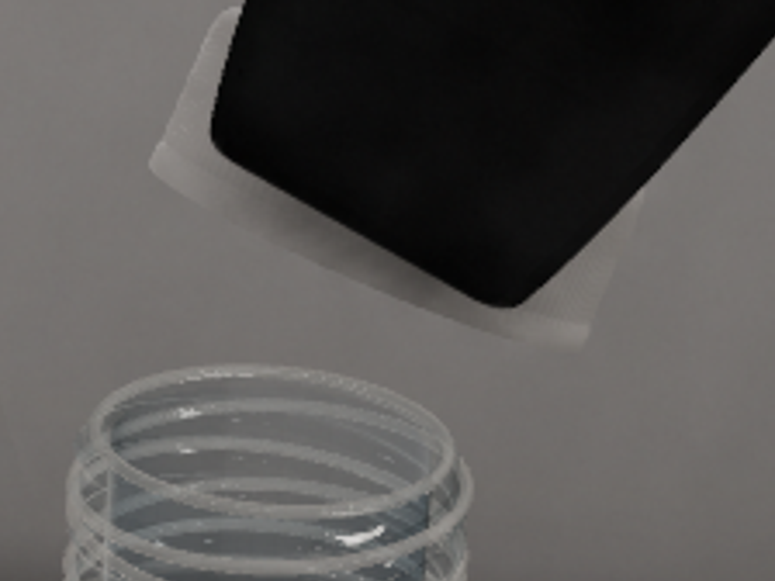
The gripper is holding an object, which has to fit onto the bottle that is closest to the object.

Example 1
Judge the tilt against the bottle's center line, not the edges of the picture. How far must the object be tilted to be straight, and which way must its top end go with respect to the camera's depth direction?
12 degrees, top end toward the camera
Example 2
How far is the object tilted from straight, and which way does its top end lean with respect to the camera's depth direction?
12 degrees, top end away from the camera
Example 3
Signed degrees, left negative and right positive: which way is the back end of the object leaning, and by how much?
+19°
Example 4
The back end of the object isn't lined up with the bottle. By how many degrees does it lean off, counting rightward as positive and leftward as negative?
+19°
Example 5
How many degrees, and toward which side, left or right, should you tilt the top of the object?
19 degrees, left
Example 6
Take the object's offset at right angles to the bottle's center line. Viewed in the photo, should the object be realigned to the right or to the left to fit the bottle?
Left
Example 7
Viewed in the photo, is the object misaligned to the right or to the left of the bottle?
Right
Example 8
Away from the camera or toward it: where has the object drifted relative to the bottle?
Away from it
